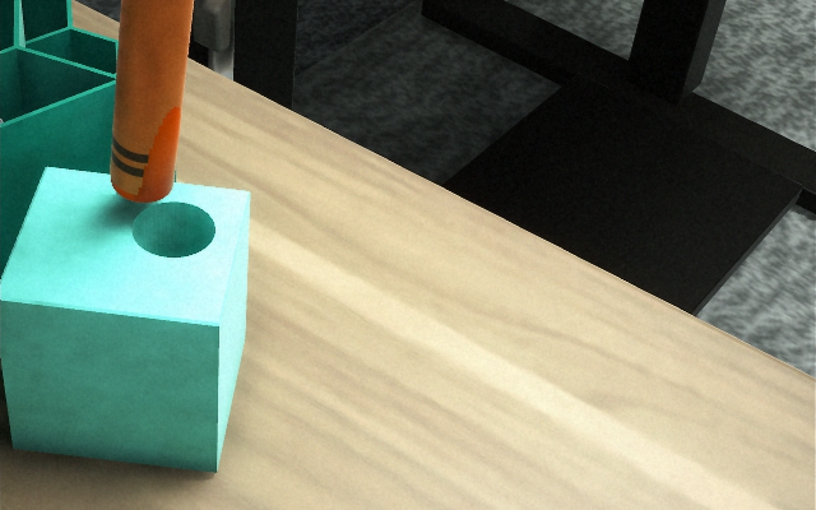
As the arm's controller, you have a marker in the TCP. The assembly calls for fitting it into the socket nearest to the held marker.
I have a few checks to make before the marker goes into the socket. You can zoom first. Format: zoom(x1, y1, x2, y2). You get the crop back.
zoom(20, 0, 370, 350)
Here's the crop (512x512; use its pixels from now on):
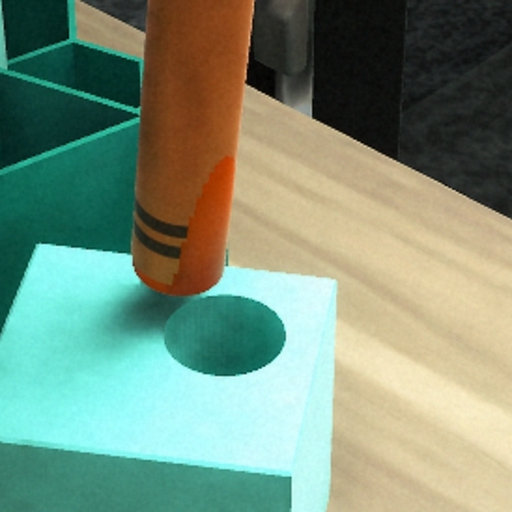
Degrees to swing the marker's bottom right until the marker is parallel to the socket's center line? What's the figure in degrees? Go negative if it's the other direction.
+5
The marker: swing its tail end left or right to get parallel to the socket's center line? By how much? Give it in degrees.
left, 5°
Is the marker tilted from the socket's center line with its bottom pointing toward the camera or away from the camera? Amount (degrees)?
away, 4°
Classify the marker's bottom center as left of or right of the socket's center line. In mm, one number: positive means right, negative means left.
-7.0
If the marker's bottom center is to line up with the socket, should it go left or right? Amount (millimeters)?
right, 7.0 mm
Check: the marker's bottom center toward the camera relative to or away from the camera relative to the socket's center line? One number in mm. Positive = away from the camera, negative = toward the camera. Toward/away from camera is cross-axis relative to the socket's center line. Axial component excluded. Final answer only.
+8.0
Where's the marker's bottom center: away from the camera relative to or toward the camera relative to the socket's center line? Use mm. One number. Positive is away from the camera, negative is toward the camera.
+8.0
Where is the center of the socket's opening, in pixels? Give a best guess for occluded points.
(225, 334)
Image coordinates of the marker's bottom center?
(178, 266)
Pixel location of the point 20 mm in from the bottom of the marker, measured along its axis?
(186, 171)
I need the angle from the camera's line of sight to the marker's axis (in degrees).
46°
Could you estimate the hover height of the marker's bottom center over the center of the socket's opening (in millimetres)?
7.6 mm
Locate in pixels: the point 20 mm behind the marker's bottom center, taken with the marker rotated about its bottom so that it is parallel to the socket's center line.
(175, 166)
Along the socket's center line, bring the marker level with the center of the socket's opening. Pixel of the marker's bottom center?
(179, 301)
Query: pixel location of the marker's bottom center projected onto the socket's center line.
(224, 299)
